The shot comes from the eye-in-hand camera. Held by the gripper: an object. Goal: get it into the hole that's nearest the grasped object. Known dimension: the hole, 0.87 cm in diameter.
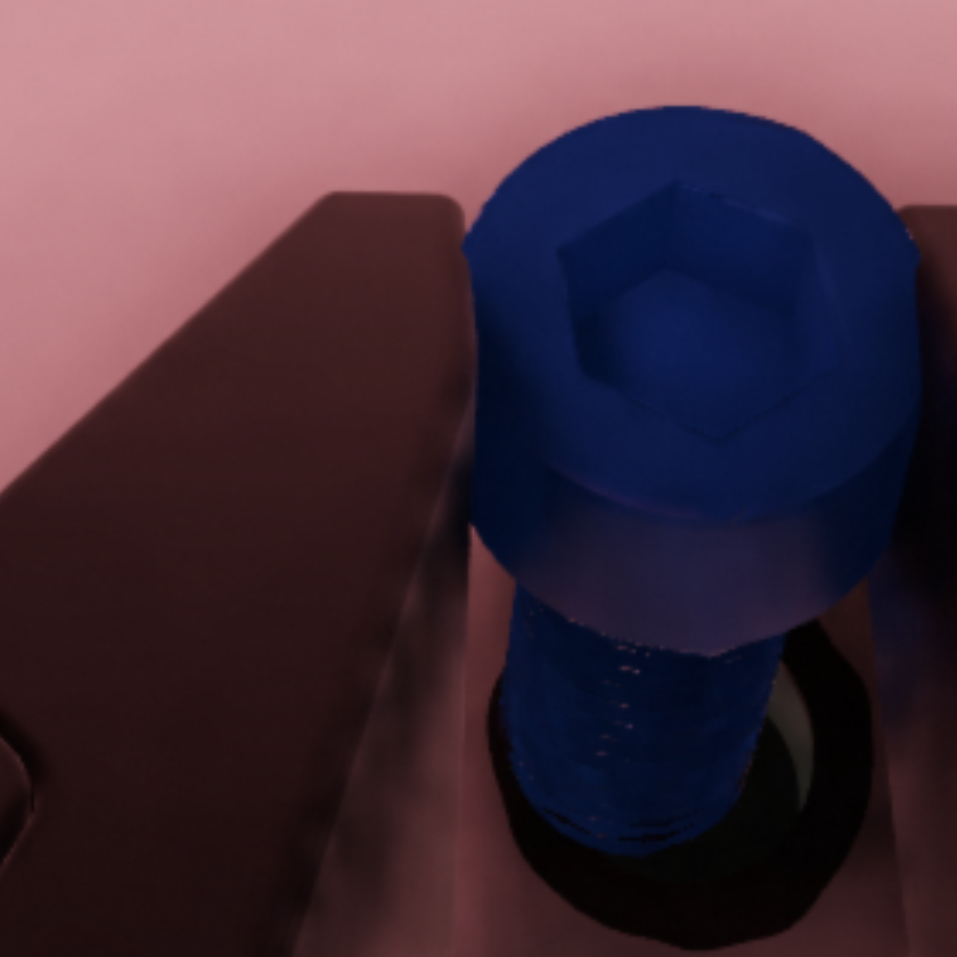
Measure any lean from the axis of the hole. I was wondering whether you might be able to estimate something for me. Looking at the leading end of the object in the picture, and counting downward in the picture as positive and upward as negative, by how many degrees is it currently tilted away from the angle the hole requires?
+13°

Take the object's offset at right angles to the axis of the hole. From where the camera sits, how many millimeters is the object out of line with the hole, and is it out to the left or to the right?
1.8 mm, to the left

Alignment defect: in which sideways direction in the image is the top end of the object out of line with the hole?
Right
